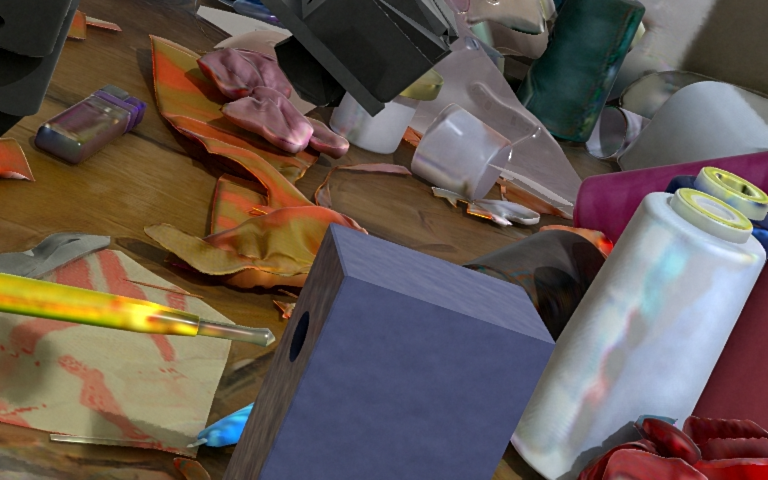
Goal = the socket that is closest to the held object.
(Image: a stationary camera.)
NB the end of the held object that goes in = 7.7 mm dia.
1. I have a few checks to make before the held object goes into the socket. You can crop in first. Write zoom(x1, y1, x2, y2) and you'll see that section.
zoom(180, 270, 380, 470)
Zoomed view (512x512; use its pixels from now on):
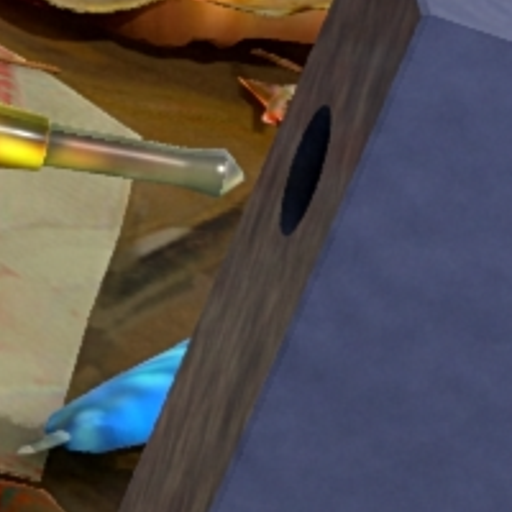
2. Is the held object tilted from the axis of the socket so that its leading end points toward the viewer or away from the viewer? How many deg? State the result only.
5° toward
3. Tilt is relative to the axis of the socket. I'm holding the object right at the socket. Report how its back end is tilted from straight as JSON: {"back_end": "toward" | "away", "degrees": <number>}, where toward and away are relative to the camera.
{"back_end": "away", "degrees": 5}
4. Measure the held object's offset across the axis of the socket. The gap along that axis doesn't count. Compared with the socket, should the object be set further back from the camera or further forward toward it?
Further forward
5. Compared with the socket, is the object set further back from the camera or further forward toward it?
Further back
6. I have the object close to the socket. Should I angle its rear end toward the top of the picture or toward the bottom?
Top
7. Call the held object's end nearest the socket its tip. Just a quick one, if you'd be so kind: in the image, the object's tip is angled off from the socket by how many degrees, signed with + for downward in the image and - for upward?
-8°
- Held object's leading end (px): (246, 178)
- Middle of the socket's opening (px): (305, 170)
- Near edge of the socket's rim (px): (320, 175)
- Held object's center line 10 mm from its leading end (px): (137, 159)
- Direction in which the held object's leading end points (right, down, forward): [0.97, 0.18, 0.18]
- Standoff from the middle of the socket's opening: 4.6 mm
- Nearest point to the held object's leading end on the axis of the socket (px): (258, 155)
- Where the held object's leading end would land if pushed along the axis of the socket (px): (294, 193)
